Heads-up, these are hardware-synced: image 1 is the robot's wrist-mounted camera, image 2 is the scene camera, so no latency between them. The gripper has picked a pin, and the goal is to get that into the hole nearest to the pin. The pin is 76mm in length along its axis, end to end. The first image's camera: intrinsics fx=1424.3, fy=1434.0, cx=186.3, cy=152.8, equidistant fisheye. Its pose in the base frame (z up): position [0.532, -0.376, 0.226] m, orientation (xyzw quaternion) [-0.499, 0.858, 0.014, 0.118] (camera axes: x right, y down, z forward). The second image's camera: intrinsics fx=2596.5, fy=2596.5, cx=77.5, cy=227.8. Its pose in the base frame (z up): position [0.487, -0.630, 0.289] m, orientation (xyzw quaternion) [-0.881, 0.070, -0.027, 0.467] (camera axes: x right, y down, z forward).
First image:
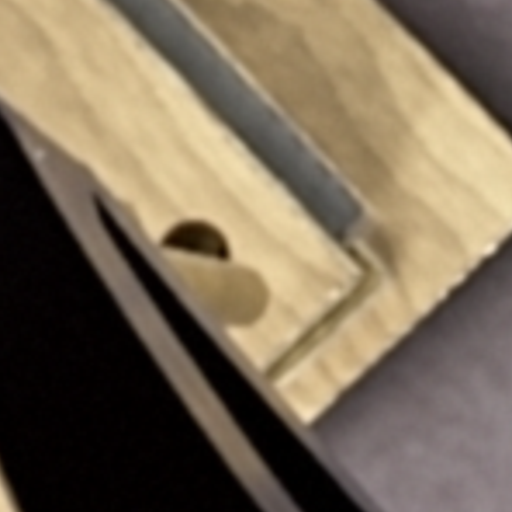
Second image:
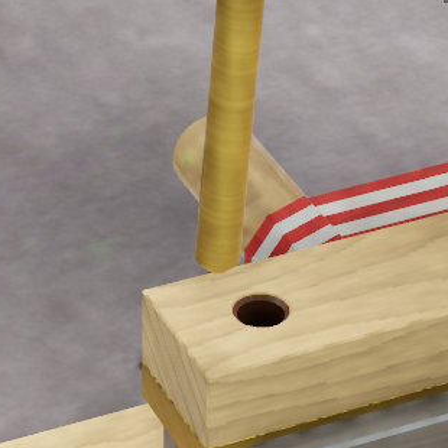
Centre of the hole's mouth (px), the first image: (193, 256)
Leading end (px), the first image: (242, 297)
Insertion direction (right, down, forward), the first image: [0.22, 0.09, 0.97]
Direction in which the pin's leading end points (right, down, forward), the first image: [0.30, 0.13, 0.95]
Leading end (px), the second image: (216, 267)
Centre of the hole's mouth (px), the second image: (261, 309)
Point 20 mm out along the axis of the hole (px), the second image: (264, 186)
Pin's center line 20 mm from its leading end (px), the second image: (228, 133)
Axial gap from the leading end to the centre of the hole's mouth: 10.8 mm
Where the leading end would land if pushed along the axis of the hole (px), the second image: (215, 333)
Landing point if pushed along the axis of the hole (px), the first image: (261, 296)
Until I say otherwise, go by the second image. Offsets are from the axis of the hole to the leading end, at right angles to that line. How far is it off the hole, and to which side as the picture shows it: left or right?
6.1 mm to the left
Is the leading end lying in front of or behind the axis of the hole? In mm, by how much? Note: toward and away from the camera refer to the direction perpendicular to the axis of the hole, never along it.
5.6 mm in front
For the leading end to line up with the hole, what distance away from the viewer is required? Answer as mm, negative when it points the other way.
5.6
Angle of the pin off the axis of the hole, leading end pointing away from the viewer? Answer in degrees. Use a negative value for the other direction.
-4
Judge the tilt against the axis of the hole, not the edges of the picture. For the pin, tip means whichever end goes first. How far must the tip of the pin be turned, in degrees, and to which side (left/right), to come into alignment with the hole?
4 degrees, right
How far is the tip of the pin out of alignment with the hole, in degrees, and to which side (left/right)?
4 degrees, left
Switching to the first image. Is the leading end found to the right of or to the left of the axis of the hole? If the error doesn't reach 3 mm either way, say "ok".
Right
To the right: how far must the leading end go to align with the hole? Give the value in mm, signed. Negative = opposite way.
-7.1
